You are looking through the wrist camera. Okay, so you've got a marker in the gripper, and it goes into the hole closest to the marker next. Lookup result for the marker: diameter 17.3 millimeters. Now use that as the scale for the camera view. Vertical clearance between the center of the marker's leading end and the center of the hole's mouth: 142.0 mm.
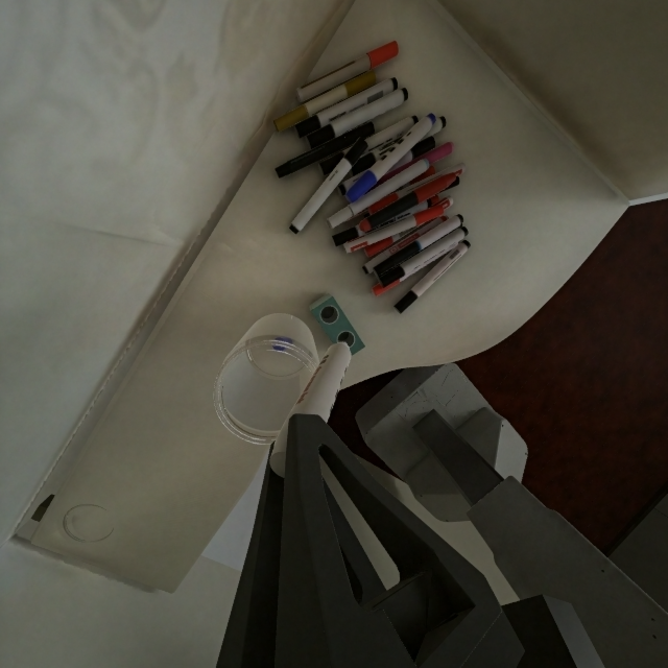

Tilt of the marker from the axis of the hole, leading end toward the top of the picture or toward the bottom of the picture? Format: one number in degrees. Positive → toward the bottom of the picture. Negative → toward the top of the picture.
-7

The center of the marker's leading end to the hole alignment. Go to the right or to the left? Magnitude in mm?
right, 4 mm

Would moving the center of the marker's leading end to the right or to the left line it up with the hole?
right

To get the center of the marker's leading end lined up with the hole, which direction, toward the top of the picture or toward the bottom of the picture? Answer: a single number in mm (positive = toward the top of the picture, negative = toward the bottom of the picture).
1

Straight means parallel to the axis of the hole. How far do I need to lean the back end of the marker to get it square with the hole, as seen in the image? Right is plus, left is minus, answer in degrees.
19°

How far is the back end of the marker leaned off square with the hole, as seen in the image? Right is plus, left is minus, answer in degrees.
-19°

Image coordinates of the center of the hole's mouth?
[329, 314]

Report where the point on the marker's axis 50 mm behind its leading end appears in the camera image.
[330, 371]

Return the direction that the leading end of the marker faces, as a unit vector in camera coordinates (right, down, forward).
[0.21, -0.33, 0.92]

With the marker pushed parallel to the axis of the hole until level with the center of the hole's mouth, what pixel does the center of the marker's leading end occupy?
[326, 315]

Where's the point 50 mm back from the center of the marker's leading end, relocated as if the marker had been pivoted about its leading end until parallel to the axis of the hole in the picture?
[358, 362]
